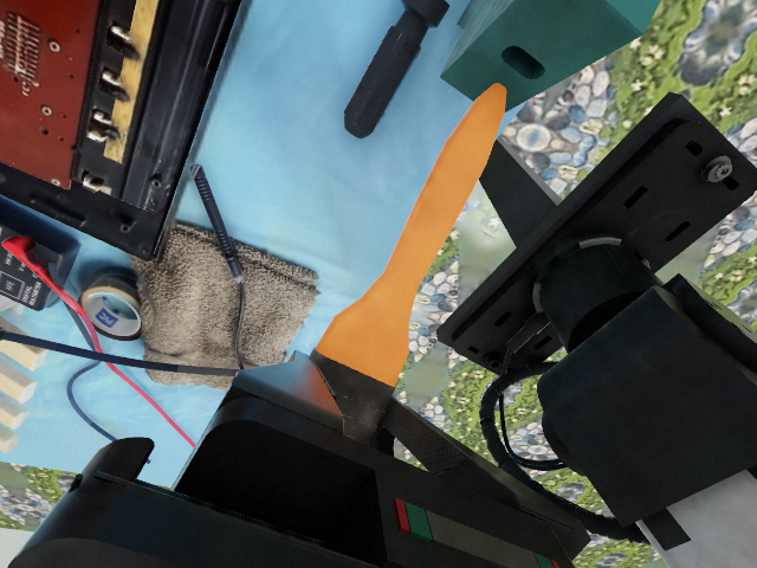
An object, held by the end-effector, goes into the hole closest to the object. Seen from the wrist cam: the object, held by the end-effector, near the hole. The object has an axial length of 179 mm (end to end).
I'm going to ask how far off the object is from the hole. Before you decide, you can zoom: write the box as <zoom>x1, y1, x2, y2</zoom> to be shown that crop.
<zoom>340, 10, 610, 280</zoom>
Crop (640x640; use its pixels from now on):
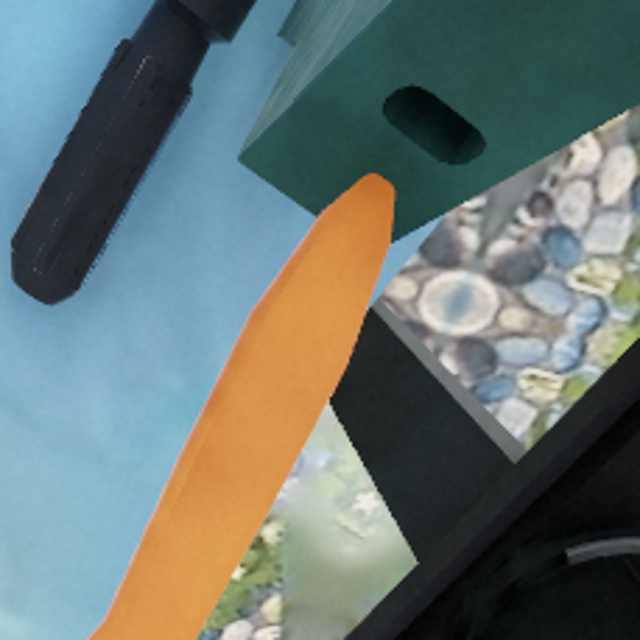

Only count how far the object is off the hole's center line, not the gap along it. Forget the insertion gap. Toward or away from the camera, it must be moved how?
Toward the camera

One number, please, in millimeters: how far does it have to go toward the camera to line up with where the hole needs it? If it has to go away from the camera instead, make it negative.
+7.0 mm

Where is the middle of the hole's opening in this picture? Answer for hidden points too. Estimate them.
(433, 127)

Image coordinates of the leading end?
(377, 186)

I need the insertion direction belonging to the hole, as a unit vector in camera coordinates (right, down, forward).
[0.46, -0.89, 0.01]

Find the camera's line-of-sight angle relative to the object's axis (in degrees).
57°

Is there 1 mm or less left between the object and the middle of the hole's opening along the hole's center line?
no

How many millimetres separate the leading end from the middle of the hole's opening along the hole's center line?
7.5 mm

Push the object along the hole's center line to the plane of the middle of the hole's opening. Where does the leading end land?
(399, 144)

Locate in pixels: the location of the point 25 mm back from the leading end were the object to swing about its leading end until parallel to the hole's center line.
(304, 328)

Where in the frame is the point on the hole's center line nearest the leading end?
(410, 171)
